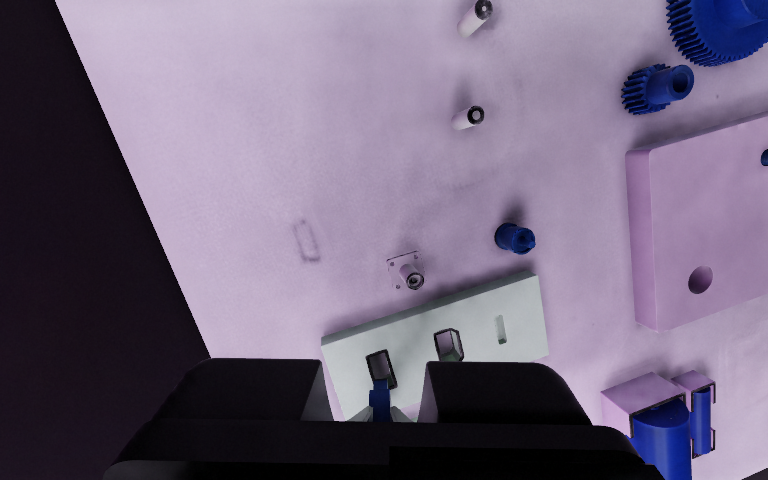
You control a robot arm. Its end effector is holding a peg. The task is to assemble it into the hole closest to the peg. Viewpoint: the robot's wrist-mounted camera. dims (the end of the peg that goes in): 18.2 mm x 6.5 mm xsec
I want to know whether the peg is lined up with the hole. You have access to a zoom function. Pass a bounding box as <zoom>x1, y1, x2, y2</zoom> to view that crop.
<zoom>300, 320, 420, 440</zoom>
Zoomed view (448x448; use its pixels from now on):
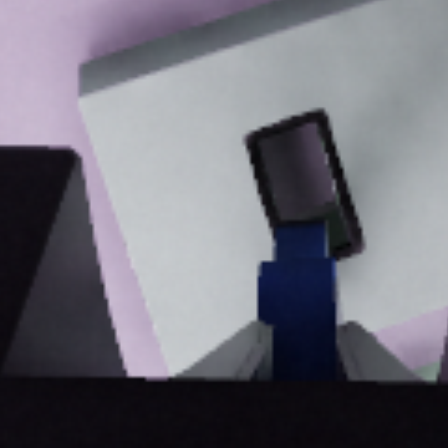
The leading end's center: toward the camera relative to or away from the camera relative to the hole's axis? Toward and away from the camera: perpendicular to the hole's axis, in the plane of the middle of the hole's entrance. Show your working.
Leading end at (307, 277), hole at (305, 194)
Gap along the axis ≈ 5.1 mm
Pushed straight in, it lands at (301, 253)
Its miss has a component of 54.6 px away from the camera
Scale that way ≈ 6.42 px/mm
Offset = 54.6 / 6.42 = 8.5 mm
Final answer: Away
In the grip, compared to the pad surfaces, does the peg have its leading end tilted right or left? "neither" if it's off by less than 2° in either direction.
neither
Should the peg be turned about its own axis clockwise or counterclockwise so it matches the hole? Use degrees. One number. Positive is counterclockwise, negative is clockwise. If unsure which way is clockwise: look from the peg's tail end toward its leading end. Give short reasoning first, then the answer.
Across its leading end, its midline runs from (283, 279) to (332, 275)
Matched to the hole, that would run from (284, 282) to (331, 273)
So it's rolled about 8° clockwise
Final answer: 8
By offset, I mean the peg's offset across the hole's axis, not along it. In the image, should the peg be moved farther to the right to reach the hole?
Yes
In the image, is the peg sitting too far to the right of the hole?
No
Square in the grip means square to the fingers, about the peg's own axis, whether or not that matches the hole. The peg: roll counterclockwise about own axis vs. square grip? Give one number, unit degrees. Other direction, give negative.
7
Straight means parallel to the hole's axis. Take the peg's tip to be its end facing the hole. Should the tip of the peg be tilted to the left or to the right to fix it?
The tip should be tilted to the left.
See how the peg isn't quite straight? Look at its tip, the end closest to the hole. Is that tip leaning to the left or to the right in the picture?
Right
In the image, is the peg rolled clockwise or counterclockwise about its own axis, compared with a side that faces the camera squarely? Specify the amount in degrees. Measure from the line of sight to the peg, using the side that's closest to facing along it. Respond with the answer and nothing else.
Counterclockwise, 8°
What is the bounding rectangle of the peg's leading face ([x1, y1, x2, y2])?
[275, 217, 339, 335]
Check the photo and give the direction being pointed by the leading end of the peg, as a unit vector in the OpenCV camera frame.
[0.02, -0.28, 0.96]
